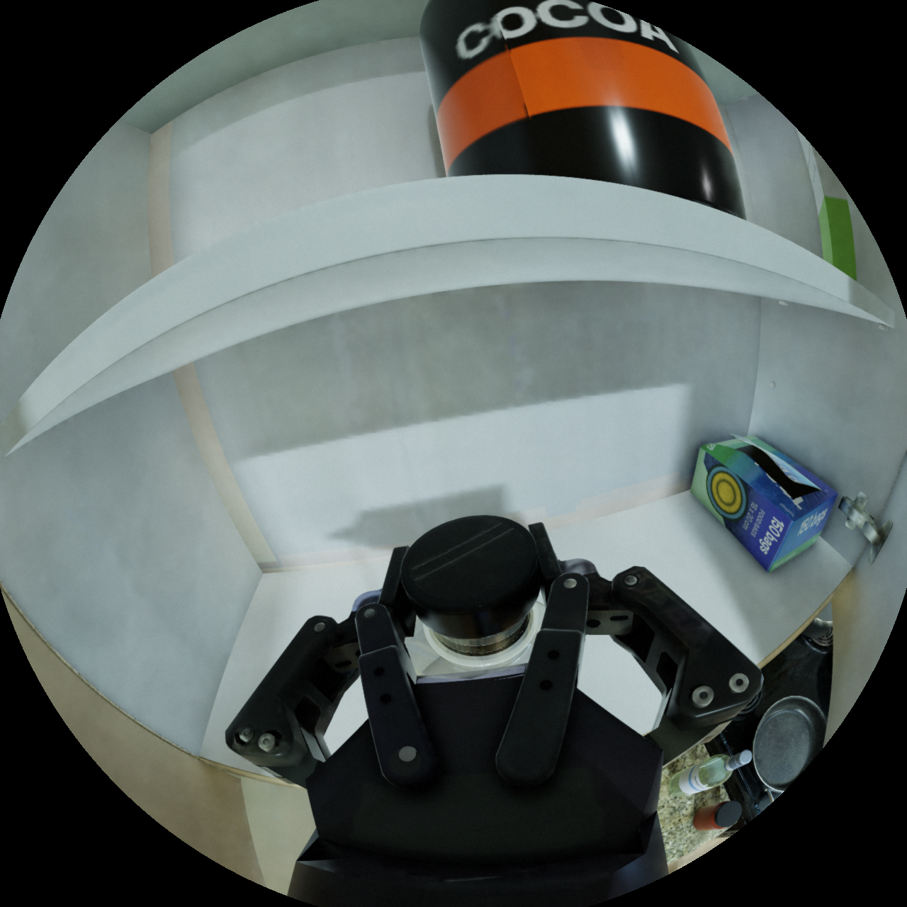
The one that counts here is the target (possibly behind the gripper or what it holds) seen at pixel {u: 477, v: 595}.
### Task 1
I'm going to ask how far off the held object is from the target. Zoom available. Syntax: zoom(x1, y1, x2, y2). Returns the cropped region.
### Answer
zoom(380, 490, 600, 710)
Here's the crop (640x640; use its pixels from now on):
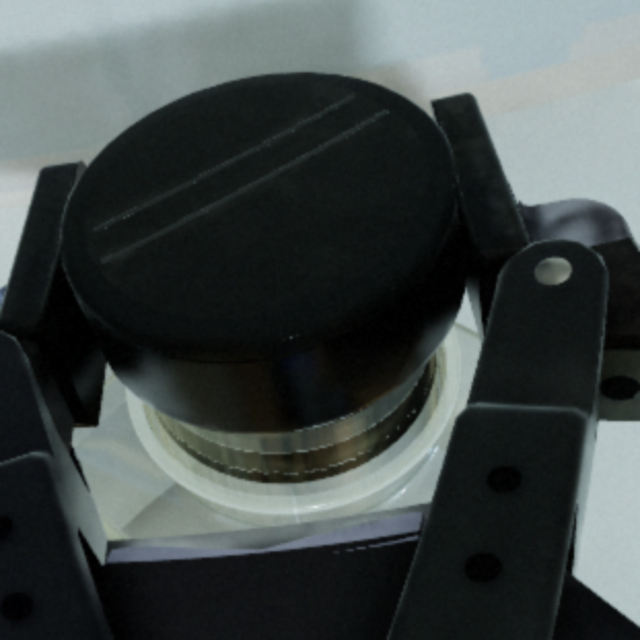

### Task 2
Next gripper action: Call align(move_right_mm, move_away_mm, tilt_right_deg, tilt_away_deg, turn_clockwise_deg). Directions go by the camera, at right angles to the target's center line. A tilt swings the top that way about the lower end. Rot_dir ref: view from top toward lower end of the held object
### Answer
align(0.0, 2.5, 4, -3, 0)

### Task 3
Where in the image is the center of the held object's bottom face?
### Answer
(278, 282)

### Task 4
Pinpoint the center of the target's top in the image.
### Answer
(282, 307)

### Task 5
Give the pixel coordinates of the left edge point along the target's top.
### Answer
(125, 329)

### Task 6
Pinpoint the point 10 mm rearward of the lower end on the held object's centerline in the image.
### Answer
(265, 235)

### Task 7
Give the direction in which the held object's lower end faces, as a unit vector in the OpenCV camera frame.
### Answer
[0.22, 0.90, 0.38]

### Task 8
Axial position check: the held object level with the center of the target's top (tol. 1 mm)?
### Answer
no

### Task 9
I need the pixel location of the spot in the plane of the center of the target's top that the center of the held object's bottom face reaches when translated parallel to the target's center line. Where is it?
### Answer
(284, 319)

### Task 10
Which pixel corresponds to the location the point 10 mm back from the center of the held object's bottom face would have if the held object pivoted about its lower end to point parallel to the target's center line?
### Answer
(271, 237)

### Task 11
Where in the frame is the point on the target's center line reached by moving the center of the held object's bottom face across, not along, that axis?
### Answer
(276, 270)
